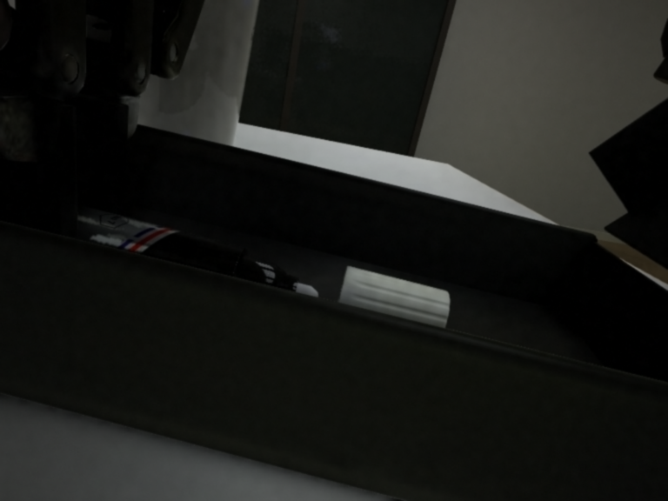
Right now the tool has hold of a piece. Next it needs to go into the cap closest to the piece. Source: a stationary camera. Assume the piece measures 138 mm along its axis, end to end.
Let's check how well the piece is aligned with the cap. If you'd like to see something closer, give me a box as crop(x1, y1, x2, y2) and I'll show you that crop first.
crop(200, 200, 390, 390)
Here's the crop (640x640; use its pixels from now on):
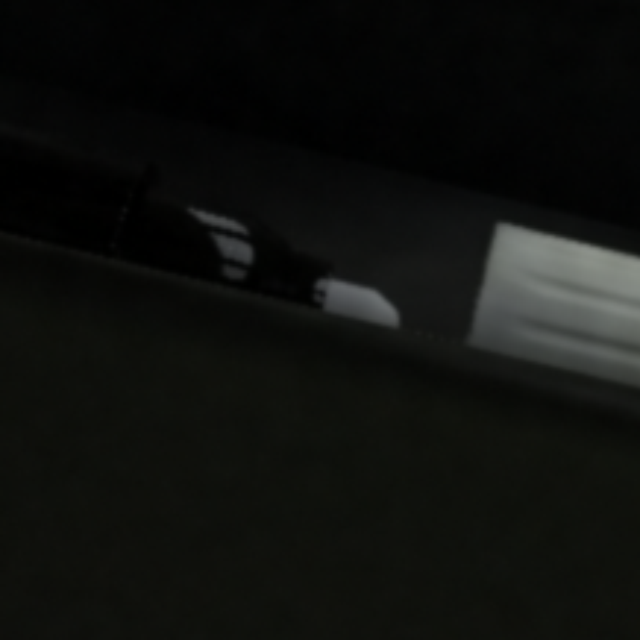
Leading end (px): x=400, y=324
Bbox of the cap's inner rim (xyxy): [457, 233, 492, 375]
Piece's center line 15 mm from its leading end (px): x=210, y=276
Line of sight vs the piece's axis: 88°
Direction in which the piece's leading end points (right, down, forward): [0.97, 0.25, 0.04]
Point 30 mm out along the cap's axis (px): x=111, y=214
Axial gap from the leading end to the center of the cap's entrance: 5.2 mm
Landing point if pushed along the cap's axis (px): x=466, y=341
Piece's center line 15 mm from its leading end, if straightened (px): x=212, y=278
